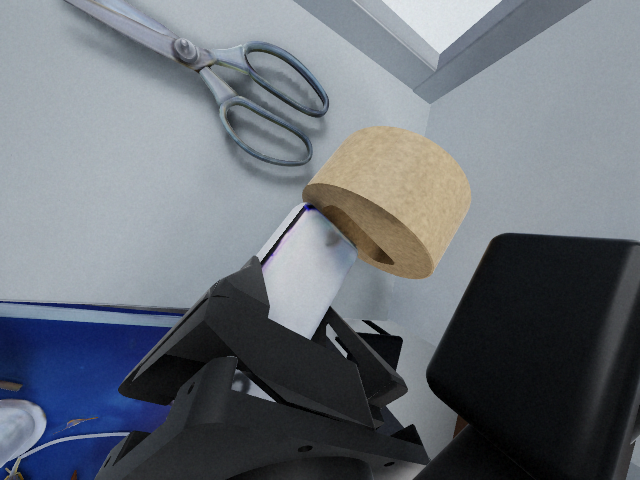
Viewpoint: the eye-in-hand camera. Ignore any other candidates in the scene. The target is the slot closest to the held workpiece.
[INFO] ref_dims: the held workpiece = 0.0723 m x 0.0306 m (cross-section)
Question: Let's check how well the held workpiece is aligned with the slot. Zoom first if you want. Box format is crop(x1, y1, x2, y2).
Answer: crop(240, 140, 460, 360)
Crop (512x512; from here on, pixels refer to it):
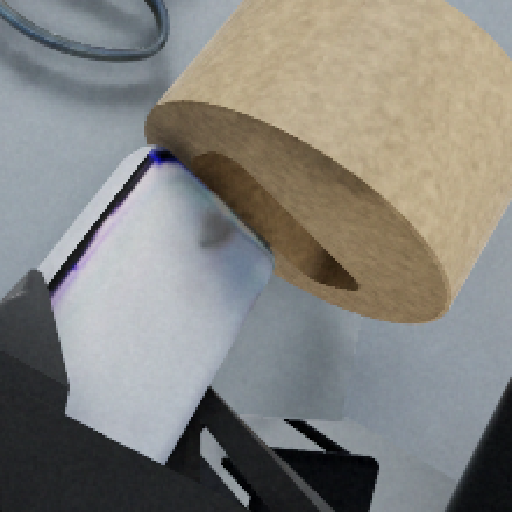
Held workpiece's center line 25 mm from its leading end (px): x=176, y=252
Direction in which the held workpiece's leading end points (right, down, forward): [0.52, -0.78, 0.35]
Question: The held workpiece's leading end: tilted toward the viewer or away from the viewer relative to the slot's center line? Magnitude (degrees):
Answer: 8° away
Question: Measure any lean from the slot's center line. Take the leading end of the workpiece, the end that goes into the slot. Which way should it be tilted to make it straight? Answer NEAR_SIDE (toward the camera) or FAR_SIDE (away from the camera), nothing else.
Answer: NEAR_SIDE
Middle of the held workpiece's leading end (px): x=210, y=202
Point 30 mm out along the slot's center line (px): x=227, y=294
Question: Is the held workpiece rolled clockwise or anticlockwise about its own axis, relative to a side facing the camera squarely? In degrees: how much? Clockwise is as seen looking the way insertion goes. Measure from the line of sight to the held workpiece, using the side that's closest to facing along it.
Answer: 21° clockwise
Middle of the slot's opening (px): x=275, y=226
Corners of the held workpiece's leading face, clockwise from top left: x=140, y=154, x=163, y=140, x=278, y=250, x=247, y=252
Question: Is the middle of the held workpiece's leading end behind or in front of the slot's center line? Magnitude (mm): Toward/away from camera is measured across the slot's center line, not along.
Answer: Hard to tell from this view: probably between 10.0 mm behind and 21.0 mm behind. A closer look or another angle would help.
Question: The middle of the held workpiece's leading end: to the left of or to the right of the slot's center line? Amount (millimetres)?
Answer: 24.9 mm left
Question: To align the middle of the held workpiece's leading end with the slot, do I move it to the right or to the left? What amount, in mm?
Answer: 24.9 mm right
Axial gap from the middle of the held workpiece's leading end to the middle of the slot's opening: 2.1 mm
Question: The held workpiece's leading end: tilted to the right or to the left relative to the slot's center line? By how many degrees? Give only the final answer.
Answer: 4° left
